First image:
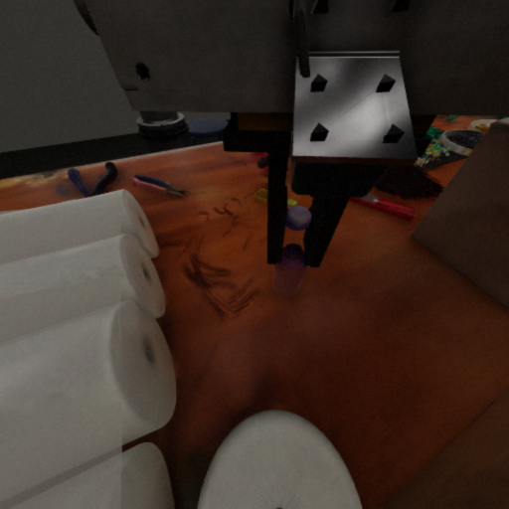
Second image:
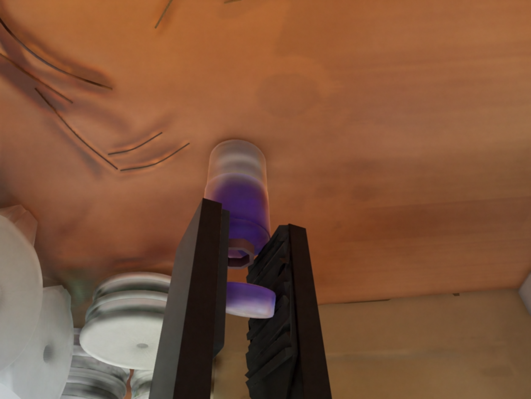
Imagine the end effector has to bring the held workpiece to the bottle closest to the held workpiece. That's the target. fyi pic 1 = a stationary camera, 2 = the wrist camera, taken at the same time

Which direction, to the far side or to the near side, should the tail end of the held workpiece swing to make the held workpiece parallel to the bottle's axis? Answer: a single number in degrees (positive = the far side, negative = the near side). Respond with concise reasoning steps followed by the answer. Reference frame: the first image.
If it were straight, the held workpiece would be seen about 51° from end-on
It's seen about 30° from end-on
Its tail end leans 51 - 30 = 21° to the near side, so its leading end points to the far side
Answer: +21
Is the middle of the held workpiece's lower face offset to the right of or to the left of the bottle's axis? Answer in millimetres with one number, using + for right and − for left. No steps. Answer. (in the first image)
-2.0
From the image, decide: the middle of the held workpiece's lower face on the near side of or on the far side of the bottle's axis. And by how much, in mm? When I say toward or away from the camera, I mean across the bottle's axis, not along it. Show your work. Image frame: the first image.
The first image: leading end at (296, 221), bottle at (293, 249)
The second image: leading end at (247, 288), bottle at (235, 258)
Let g be the gap along the axis, d the offset away from the first image's camera, and s the offset to the right in the first image
s ≈ -2.0 mm
In the first image it looks 19.9 mm out along the axis: 0.68 g + 0.73 d + 0.01 s = 19.9
In the second image it looks 8.8 mm out along the axis: 0.81 g - 0.5 d + 0.3 s = 8.8
Solving: g = 18.1 mm, d = 10.5 mm
Answer: Far side, 10.5 mm
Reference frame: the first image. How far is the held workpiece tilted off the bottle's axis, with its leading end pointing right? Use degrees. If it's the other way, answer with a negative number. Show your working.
Leading end at (296, 221)
10 mm back along its center line: (299, 213)
If it were straight, that would be at (299, 209)
The difference has a component of 0.9 px right
At about 1.57 px/mm, that's 0.9 / 1.57 = 0.6 mm
Its tail end leans asin(0.6 / 10) = 3° that way, so its leading end points left
Answer: -3
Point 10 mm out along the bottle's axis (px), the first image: (295, 240)
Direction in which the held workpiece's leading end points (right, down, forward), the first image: [0.05, 0.33, 0.94]
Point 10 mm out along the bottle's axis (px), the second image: (234, 283)
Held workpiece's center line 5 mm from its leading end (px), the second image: (244, 305)
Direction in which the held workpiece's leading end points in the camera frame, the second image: [0.13, -0.90, 0.41]
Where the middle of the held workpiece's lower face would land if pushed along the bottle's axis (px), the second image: (247, 240)
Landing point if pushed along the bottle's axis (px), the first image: (293, 239)
